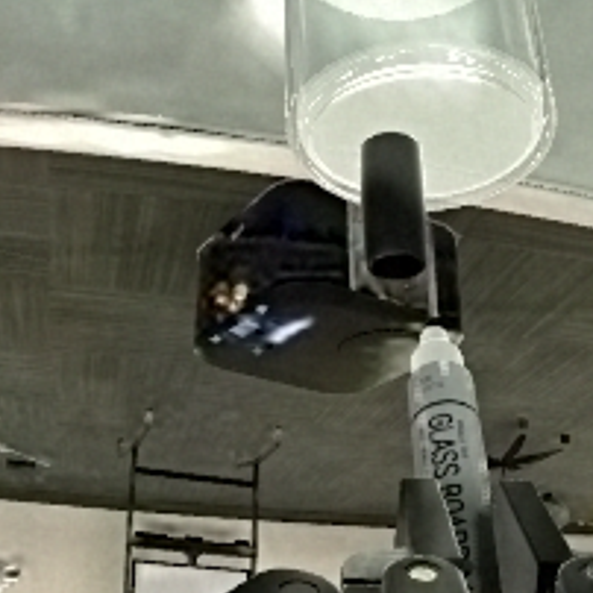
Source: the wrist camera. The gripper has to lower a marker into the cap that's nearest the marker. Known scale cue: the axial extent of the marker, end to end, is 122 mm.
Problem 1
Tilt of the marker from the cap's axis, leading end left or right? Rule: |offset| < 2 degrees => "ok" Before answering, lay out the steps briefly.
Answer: Leading end at (431, 319)
50 mm back along its center line: (450, 467)
If it were straight, that would be at (440, 511)
The difference has a component of 9.7 px right
At about 4.39 px/mm, that's 9.7 / 4.39 = 2.2 mm
Its rear end leans asin(2.2 / 50) = 3° that way, so its leading end points left
Answer: left
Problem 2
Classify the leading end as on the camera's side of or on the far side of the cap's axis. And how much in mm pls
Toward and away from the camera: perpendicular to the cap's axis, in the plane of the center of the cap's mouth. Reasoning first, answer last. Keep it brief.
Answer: Leading end at (431, 319), cap at (396, 266)
Gap along the axis ≈ 13.9 mm
Pushed straight in, it lands at (427, 271)
Its miss has a component of 6.5 px away from the camera
Scale that way ≈ 1.8 px/mm
Offset = 6.5 / 1.8 = 3.6 mm
Answer: far side, 3.6 mm
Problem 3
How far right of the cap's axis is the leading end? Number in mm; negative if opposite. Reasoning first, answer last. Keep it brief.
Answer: Leading end at (431, 319), cap at (396, 266)
Gap along the axis ≈ 13.9 mm
Pushed straight in, it lands at (427, 271)
Its miss has a component of 30.9 px right
Scale that way ≈ 3.8 px/mm
Offset = 30.9 / 3.8 = 8.1 mm
Answer: 8.1
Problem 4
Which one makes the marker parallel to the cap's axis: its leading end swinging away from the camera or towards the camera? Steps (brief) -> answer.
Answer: If it were straight, the marker would be seen about 65° from end-on
It's seen about 40° from end-on
Its rear end leans 65 - 40 = 25° towards the camera, so its leading end points away from the camera
Answer: towards
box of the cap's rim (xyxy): [371, 254, 422, 278]
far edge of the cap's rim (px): (397, 278)
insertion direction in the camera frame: [0.02, -0.94, 0.35]
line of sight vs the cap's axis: 62 degrees
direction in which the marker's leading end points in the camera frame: [0.06, -0.69, 0.72]
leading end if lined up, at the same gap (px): (399, 315)
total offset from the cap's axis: 8.9 mm
